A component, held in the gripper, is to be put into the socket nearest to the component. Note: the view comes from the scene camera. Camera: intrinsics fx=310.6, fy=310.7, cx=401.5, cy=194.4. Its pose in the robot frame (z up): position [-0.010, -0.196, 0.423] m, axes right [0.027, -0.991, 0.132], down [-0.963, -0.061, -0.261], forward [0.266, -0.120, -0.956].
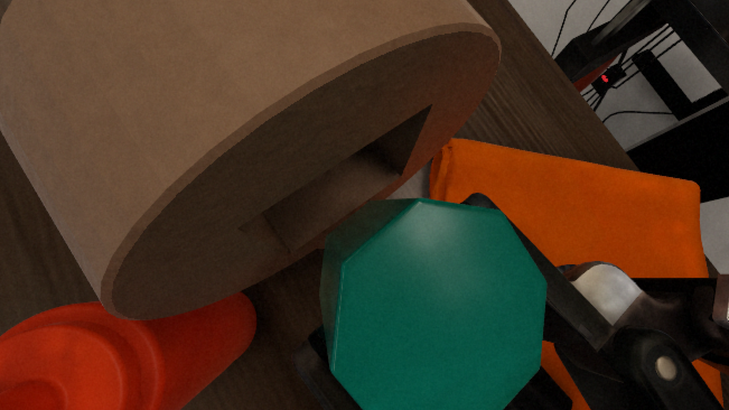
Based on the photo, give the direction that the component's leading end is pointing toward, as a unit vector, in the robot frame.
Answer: [0.70, 0.66, 0.28]

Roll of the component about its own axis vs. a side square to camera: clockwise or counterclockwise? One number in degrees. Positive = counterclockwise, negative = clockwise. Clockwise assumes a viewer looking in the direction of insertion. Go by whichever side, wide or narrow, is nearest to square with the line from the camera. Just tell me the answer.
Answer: -5

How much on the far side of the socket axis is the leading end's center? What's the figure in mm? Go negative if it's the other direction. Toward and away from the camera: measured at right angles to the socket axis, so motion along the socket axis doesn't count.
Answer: -9.2

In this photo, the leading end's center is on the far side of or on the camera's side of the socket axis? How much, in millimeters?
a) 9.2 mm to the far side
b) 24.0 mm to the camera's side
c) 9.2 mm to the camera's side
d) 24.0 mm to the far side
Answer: c

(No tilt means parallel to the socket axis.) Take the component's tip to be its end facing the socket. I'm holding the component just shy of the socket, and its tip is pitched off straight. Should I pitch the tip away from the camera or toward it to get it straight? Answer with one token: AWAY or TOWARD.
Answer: AWAY

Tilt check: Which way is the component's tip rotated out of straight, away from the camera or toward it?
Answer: The tip is rotated 17° toward the camera.

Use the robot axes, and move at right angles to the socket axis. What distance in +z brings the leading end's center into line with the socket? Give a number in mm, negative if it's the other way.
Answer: -8.9

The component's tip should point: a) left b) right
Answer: b

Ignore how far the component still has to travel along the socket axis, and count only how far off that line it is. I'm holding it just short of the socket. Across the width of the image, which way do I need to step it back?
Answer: To the right.

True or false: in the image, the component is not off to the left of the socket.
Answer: False

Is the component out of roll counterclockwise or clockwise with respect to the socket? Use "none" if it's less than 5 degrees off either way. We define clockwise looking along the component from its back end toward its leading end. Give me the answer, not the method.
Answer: none
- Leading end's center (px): [360, 221]
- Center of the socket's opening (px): [347, 193]
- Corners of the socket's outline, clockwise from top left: [236, 228], [433, 102], [401, 176], [290, 253]
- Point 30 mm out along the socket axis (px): [423, 293]
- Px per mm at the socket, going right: 4.1
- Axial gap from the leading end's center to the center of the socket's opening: 8.8 mm
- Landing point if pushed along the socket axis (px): [336, 189]
